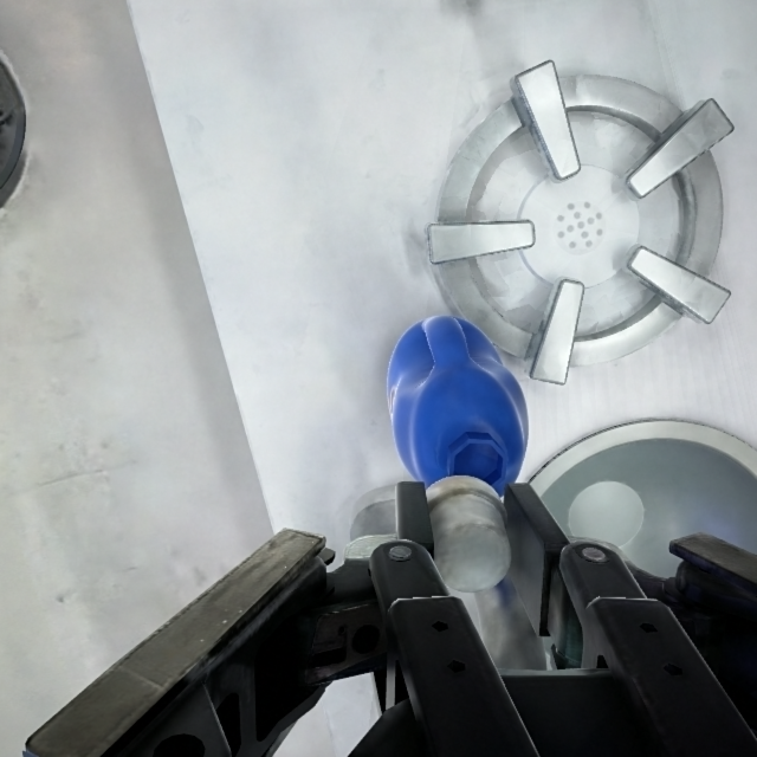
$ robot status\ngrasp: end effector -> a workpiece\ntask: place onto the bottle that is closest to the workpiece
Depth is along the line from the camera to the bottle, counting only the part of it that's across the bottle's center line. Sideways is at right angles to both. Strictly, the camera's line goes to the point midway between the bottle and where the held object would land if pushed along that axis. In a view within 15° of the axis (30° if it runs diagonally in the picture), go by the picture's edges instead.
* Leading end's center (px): x=458, y=516
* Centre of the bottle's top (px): x=478, y=466
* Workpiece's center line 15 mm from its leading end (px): x=466, y=541
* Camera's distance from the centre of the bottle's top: 20.9 cm
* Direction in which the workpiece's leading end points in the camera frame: [-0.01, -0.22, 0.98]
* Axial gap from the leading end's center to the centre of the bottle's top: 31.4 mm
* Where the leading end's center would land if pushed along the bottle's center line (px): x=446, y=474
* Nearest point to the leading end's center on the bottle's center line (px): x=496, y=507
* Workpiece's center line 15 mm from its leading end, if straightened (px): x=466, y=541
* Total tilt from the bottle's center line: 0°
